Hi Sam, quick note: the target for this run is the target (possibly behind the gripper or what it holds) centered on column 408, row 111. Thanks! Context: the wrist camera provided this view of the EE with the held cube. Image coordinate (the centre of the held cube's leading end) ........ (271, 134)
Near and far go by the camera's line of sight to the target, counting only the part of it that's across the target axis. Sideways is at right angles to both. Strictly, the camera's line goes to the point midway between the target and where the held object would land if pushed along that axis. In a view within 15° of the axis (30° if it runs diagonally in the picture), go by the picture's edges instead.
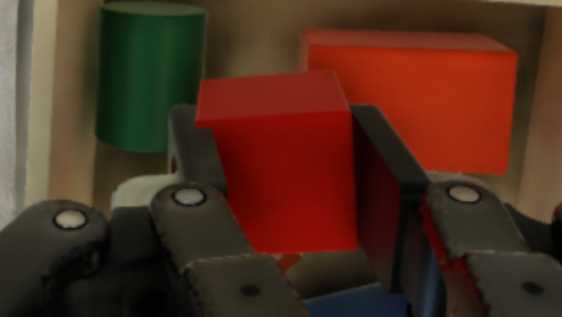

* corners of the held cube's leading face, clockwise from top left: (200, 78), (334, 68), (341, 189), (212, 196)
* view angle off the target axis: 18 deg
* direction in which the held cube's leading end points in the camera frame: [0.11, -0.24, 0.97]
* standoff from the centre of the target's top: 10 mm
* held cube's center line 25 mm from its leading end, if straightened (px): (276, 169)
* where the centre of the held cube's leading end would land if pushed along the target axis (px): (269, 123)
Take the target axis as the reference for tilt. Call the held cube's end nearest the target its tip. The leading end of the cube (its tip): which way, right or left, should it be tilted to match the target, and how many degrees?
Left, 2°
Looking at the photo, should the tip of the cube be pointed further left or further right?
It should be pointed further left.
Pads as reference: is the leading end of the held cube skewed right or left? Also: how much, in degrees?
right, 8 deg
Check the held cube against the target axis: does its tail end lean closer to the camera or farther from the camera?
farther
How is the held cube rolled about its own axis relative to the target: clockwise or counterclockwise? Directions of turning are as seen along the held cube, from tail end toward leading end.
counterclockwise
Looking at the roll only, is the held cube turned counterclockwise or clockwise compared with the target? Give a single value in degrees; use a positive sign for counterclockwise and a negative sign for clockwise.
7
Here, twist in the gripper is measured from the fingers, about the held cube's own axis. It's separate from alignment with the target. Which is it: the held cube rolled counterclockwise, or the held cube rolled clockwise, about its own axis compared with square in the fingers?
counterclockwise
